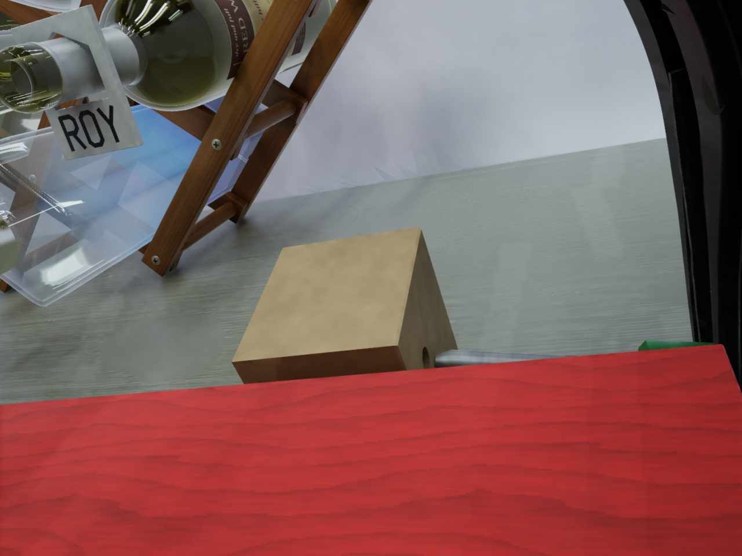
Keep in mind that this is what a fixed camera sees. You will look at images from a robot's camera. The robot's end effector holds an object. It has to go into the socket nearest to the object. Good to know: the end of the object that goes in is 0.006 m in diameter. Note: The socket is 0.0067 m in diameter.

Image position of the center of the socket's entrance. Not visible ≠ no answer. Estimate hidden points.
[426, 360]
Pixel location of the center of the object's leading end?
[434, 361]
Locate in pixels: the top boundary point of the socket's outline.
[424, 346]
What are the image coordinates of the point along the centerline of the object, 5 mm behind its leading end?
[455, 362]
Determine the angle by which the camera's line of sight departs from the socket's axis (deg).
75.6°
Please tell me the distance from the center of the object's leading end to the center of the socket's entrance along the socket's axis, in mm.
2.4 mm
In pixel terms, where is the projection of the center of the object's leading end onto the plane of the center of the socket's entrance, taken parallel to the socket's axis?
[424, 362]
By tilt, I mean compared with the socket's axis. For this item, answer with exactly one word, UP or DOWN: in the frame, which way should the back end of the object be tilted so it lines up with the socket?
UP
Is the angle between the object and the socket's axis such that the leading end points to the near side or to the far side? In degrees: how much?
Near side, 12.9°
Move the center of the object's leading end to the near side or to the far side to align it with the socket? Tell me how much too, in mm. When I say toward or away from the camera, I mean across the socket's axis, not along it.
Far side, 2.0 mm
